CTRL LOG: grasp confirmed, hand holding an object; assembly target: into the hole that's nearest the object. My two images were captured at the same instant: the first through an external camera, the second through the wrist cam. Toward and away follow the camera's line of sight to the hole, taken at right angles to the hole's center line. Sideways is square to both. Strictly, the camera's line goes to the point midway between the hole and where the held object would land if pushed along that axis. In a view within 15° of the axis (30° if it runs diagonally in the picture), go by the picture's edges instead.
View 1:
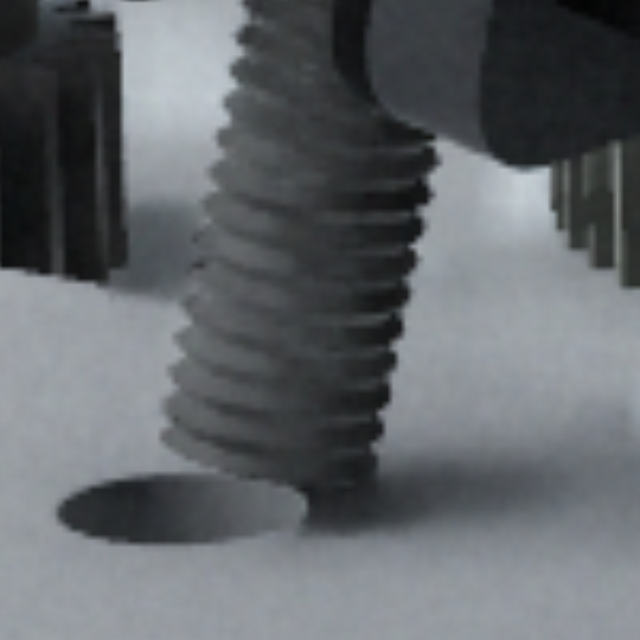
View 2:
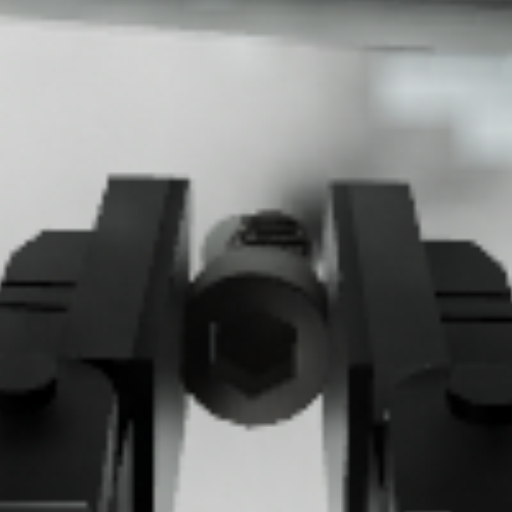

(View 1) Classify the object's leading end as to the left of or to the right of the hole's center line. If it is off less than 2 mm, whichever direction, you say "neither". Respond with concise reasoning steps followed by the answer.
Leading end at (265, 453), hole at (182, 506)
Gap along the axis ≈ 1.9 mm
Pushed straight in, it lands at (267, 503)
Its miss has a component of 85.2 px right
Scale that way ≈ 27.23 px/mm
Offset = 85.2 / 27.23 = 3.1 mm
So: Right
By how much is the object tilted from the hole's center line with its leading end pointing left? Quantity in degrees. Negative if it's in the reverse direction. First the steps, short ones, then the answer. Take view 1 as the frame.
Leading end at (265, 453)
10 mm back along its center line: (317, 193)
If it were straight, that would be at (257, 190)
The difference has a component of 60.7 px right
At about 27.46 px/mm, that's 60.7 / 27.46 = 2.2 mm
Its back end leans asin(2.2 / 10) = 13° that way, so its leading end points left
So: 13
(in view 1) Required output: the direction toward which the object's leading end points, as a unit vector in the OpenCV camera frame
[-0.19, 0.94, 0.29]
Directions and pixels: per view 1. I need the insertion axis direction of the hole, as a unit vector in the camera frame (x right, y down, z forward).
[0.03, 0.95, 0.32]
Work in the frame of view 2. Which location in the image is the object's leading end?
(269, 252)
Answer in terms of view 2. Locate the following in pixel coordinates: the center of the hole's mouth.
(248, 259)
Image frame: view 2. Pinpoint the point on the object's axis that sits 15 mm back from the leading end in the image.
(261, 300)
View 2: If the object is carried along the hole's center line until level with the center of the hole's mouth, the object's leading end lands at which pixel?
(273, 243)
